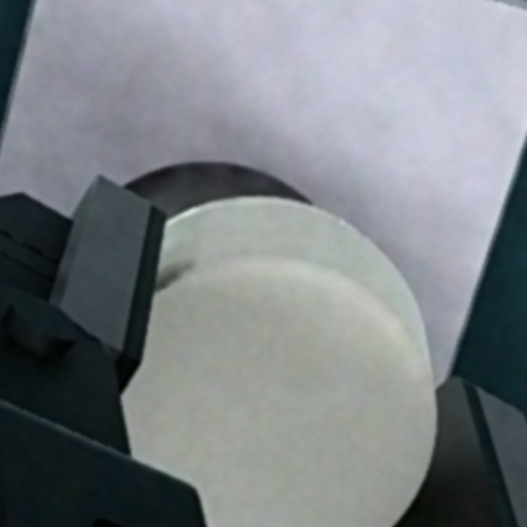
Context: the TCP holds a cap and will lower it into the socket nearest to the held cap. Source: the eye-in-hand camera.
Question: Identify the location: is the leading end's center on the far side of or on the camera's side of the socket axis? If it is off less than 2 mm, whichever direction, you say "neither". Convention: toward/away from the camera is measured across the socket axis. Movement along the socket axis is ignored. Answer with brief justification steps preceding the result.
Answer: Leading end at (255, 350), socket at (206, 308)
Gap along the axis ≈ 33.1 mm
Pushed straight in, it lands at (248, 259)
Its miss has a component of 47.3 px towards the camera
Scale that way ≈ 8.7 px/mm
Offset = 47.3 / 8.7 = 5.4 mm
Answer: camera's side
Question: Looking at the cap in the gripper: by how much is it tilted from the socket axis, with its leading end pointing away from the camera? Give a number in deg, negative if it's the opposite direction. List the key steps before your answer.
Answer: Leading end at (255, 350)
10 mm back along its center line: (257, 390)
If it were straight, that would be at (257, 384)
The difference has a component of 5.6 px away from the camera
At about 10.74 px/mm, that's 5.6 / 10.74 = 0.5 mm
Its back end leans asin(0.5 / 10) = 3° that way, so its leading end points towards the camera
Answer: -3
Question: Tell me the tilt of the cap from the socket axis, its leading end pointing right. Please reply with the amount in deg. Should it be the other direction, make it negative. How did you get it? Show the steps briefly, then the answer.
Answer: Leading end at (255, 350)
10 mm back along its center line: (257, 390)
If it were straight, that would be at (257, 384)
The difference has a component of 0.9 px left
At about 11.36 px/mm, that's 0.9 / 11.36 = 0.1 mm
Its back end leans asin(0.1 / 10) = 1° that way, so its leading end points right
Answer: +1
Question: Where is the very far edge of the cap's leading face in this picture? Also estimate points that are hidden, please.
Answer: (258, 496)
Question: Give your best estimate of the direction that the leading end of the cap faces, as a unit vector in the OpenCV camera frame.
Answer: [0.03, -0.38, 0.93]
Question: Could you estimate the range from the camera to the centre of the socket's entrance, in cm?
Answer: 20.4 cm
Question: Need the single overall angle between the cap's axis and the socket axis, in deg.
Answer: 3°
